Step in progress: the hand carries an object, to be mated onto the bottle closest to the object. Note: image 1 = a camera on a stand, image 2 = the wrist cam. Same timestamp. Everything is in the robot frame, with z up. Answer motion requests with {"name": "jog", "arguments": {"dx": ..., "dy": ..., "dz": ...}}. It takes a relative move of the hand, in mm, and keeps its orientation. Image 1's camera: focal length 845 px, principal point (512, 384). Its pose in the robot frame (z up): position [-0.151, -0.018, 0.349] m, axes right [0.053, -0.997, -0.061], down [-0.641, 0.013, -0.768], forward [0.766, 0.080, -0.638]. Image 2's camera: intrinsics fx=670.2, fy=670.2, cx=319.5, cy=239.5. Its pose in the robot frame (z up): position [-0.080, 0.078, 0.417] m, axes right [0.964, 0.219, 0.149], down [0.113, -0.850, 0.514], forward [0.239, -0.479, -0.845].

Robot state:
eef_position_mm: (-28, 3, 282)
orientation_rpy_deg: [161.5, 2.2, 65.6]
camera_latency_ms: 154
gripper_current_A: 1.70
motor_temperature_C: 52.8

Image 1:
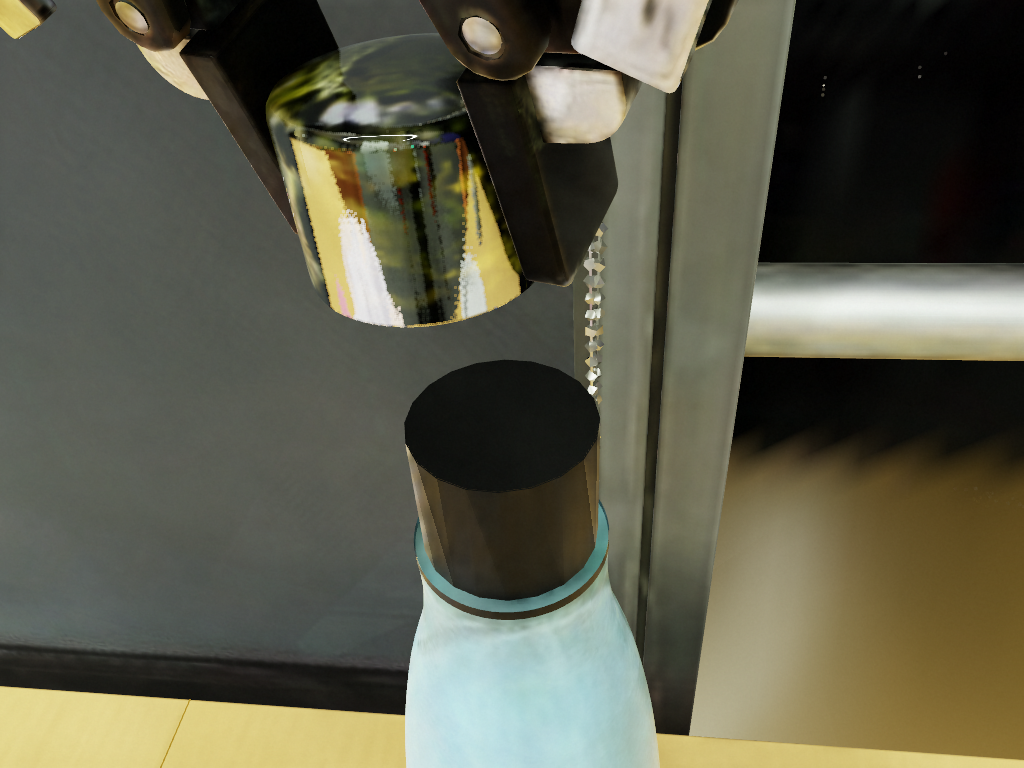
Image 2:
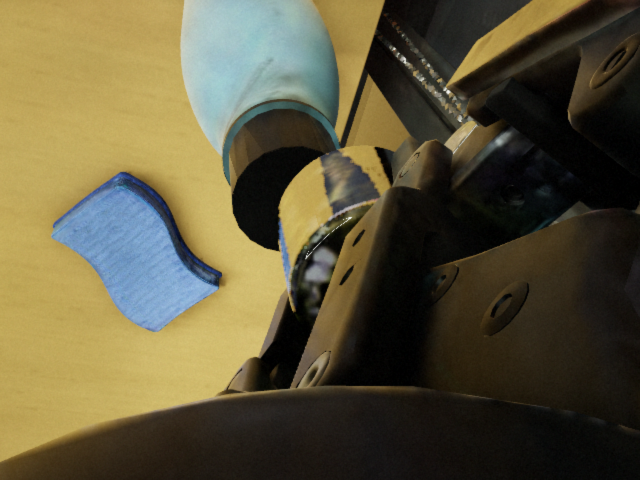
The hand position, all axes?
(-28, 3, 282)
